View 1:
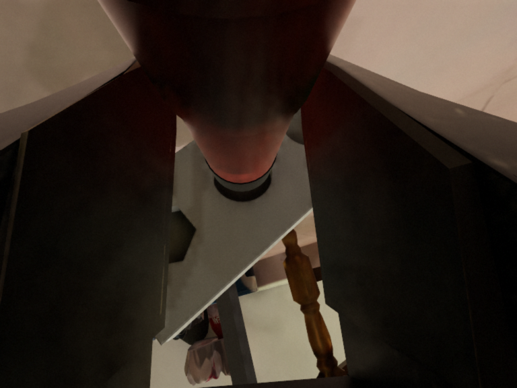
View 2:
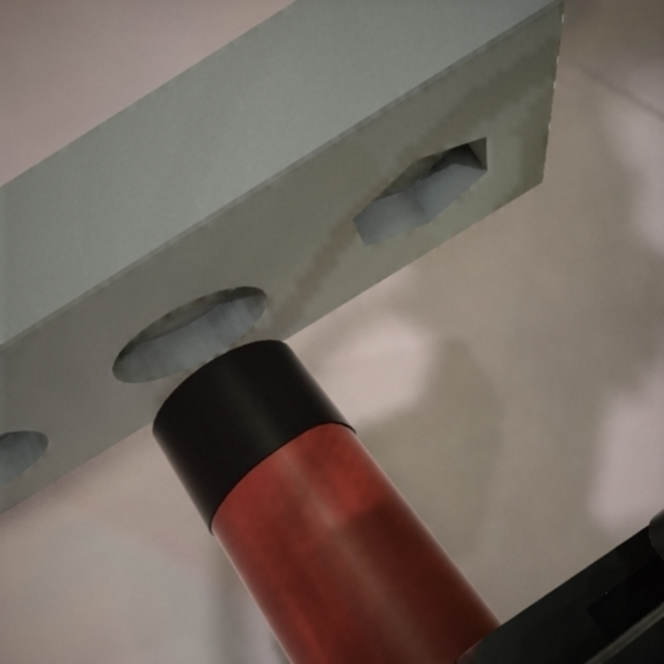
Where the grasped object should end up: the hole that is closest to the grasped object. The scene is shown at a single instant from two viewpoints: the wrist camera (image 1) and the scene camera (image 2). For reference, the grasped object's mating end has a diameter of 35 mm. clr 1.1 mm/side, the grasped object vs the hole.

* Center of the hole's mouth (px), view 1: x=242, y=173
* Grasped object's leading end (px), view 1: x=241, y=161
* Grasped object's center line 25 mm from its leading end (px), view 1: x=240, y=146
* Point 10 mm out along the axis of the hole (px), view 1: x=242, y=166
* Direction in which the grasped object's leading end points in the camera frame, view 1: [-0.05, 0.17, 0.98]
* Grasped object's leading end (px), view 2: x=224, y=395
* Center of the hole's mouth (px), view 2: x=192, y=336
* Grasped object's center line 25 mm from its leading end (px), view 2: x=287, y=487
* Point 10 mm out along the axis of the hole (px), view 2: x=213, y=374
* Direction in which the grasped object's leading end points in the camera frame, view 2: [-0.56, -0.72, 0.41]
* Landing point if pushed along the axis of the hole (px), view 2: x=193, y=337
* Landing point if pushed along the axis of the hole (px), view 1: x=241, y=172
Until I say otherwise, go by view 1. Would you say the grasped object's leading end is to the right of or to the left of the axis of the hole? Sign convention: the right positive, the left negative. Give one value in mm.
0
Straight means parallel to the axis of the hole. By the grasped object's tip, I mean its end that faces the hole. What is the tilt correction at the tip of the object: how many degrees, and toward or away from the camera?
10.6° toward the camera
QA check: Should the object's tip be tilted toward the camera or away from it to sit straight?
The tip should be tilted 10.6° toward the camera.
